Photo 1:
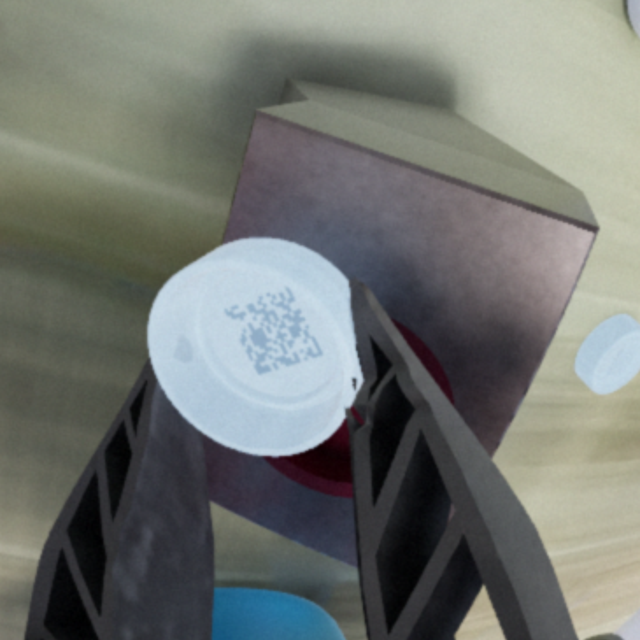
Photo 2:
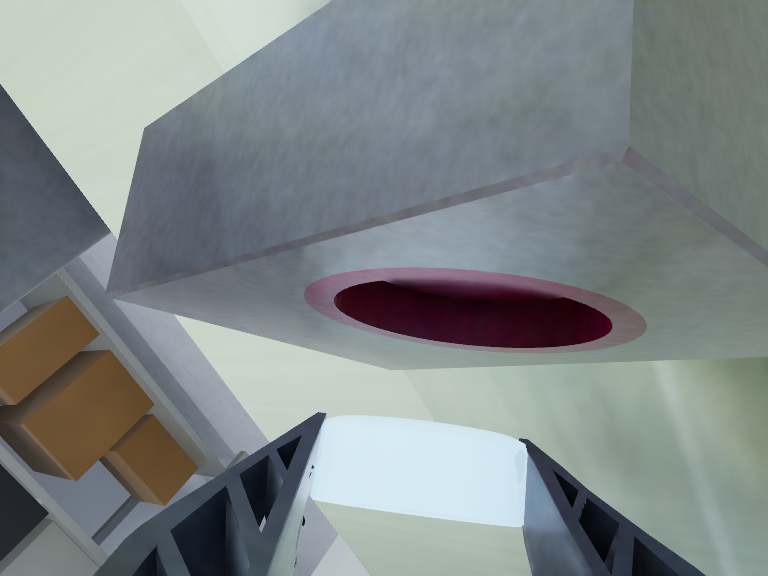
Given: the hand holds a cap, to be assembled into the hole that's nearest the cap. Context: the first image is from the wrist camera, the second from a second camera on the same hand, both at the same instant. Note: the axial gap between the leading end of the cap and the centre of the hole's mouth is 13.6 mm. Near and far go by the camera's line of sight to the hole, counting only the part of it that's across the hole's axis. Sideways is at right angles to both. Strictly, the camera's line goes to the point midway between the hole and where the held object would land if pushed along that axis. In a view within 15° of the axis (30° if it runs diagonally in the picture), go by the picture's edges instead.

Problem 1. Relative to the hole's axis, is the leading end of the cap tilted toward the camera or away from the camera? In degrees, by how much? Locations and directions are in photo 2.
away, 1 degree

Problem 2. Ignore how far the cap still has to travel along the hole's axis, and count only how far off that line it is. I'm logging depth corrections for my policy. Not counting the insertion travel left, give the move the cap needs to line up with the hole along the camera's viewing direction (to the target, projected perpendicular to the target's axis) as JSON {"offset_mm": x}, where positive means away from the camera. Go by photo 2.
{"offset_mm": -21.7}

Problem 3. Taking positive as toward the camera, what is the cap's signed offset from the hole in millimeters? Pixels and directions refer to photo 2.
-21.7 mm

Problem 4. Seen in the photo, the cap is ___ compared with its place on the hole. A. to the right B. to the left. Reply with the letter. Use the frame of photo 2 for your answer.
B

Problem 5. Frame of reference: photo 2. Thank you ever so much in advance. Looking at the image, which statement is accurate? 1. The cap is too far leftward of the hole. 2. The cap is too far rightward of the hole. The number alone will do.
1

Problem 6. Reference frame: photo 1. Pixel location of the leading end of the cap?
[275, 330]

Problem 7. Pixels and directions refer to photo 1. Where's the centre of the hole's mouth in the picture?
[337, 407]

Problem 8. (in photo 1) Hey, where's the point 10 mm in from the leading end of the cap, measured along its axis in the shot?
[250, 357]

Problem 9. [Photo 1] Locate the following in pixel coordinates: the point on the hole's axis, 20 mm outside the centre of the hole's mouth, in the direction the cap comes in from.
[300, 466]

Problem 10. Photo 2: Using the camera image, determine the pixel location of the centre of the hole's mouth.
[469, 318]

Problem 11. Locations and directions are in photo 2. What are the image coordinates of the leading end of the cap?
[424, 430]

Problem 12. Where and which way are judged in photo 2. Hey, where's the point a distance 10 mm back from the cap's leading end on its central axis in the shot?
[417, 495]

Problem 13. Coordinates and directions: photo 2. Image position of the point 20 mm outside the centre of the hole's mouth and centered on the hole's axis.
[454, 473]

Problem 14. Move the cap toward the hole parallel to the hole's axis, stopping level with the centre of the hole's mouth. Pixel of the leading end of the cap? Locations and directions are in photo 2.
[433, 345]

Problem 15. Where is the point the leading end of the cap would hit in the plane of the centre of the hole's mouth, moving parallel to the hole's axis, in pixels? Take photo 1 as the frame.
[303, 301]

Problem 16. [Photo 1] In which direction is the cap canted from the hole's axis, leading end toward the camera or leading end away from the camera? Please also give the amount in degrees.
toward, 1 degree
